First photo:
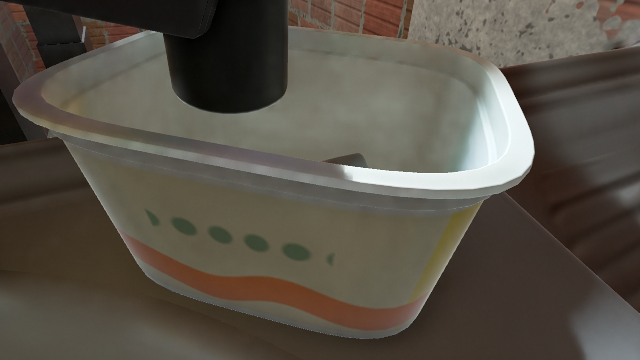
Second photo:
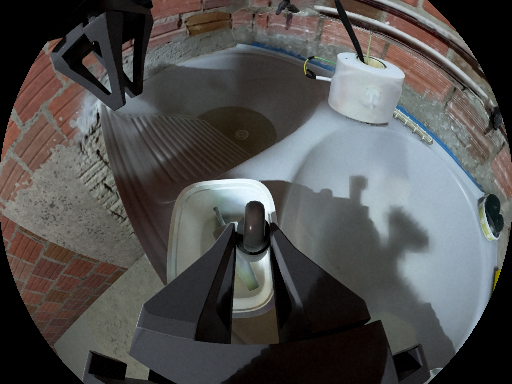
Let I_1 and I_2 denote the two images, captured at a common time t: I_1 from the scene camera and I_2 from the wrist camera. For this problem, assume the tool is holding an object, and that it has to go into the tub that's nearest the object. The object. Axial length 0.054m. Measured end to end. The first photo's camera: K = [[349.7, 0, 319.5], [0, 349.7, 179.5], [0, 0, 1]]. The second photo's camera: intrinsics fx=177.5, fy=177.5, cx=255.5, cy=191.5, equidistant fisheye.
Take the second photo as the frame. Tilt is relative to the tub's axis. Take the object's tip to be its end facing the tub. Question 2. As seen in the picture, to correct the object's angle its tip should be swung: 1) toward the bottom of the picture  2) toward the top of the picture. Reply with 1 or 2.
2

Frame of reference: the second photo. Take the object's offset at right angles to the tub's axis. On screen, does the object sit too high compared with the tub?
No

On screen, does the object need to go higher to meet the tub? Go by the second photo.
Yes

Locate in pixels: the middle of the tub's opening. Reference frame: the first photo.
[289, 69]

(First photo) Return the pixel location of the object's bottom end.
[231, 86]

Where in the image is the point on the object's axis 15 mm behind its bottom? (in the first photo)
[226, 12]

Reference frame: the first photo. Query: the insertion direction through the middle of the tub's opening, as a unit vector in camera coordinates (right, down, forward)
[-0.04, 0.80, 0.60]

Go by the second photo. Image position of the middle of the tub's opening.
[220, 242]

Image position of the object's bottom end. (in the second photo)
[251, 246]

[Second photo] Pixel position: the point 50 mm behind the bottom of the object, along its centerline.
[254, 217]

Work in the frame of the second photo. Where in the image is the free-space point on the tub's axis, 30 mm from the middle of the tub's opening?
[210, 231]

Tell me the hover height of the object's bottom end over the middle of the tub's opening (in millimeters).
4 mm

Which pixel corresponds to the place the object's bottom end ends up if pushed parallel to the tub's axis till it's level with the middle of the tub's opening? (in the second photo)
[252, 247]

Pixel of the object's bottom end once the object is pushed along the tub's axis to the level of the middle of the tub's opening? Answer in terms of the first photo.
[233, 102]
